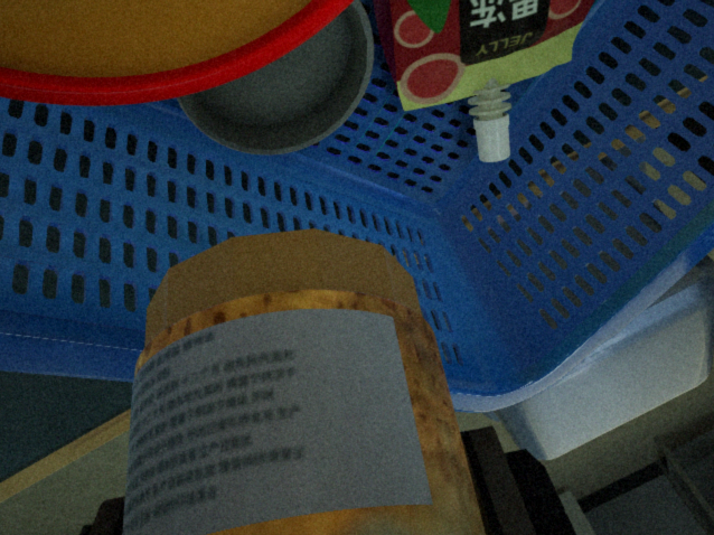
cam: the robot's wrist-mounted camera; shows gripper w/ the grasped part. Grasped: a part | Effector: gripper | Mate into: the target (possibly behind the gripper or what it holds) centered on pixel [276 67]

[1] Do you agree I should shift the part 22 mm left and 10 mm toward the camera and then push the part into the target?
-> No. That move goes the wrong way. Tilt the part's back end 10.6 deg right and 7.8 deg toward the camera, pivoting on its leading end. Move the part 22 mm right and 10 mm toward the camera. Then guide it straight in.
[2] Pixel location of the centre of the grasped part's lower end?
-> x=285, y=310
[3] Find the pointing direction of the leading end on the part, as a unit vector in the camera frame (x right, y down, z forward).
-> [-0.15, -0.82, 0.55]
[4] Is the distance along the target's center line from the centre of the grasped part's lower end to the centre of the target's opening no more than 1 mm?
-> No
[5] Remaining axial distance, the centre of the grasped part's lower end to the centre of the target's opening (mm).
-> 93 mm
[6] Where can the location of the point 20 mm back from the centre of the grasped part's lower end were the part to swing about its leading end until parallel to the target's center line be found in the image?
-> x=306, y=377
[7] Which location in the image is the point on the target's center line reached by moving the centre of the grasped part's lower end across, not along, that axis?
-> x=361, y=250
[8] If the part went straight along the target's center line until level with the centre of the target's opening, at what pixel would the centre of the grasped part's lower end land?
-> x=226, y=114
